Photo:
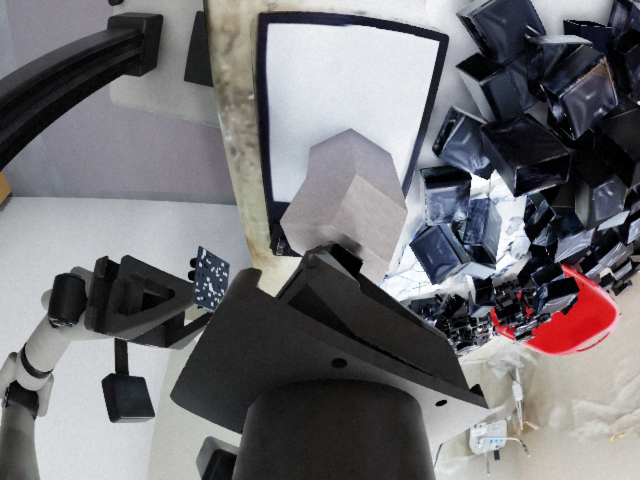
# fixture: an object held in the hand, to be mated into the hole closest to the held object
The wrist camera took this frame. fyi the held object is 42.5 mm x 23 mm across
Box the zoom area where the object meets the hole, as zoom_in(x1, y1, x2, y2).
zoom_in(290, 210, 400, 320)
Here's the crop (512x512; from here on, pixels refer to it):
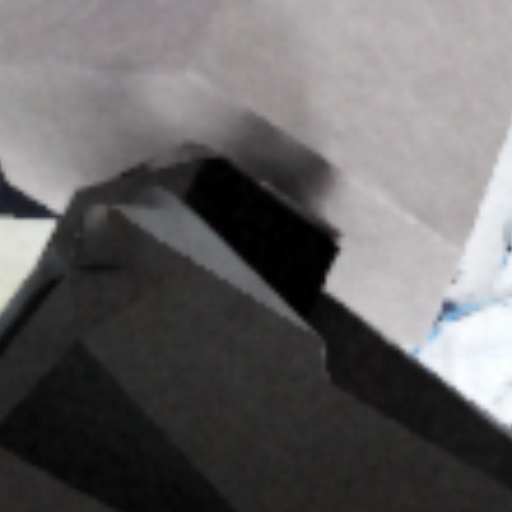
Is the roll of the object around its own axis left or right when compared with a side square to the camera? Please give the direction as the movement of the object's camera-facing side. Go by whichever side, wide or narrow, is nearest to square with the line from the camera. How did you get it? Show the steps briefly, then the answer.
Across its leading end, its midline runs from (137, 168) to (259, 255)
Square to the camera, that would run from (127, 177) to (273, 249)
So it's rolled about 25° right
Final answer: Right
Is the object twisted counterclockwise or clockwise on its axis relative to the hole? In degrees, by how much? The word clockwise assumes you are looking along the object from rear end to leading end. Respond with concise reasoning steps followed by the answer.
Across its leading end, its midline runs from (137, 168) to (259, 255)
Matched to the hole, that would run from (133, 170) to (264, 254)
So it's rolled about 7° clockwise
Final answer: 7 degrees clockwise
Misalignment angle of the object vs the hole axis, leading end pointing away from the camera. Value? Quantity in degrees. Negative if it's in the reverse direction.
1
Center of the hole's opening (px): (201, 214)
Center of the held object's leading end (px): (200, 213)
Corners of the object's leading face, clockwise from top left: (71, 185), (219, 147), (349, 244), (185, 264)
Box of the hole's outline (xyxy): [76, 137, 350, 273]
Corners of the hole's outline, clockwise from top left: (76, 194), (194, 137), (350, 237), (206, 273)
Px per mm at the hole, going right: 7.0
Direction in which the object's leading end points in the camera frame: [0.43, -0.82, 0.37]
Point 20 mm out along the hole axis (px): (142, 337)
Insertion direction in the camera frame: [0.42, -0.83, 0.36]
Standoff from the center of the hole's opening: 0.8 mm
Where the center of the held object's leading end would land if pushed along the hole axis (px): (202, 208)
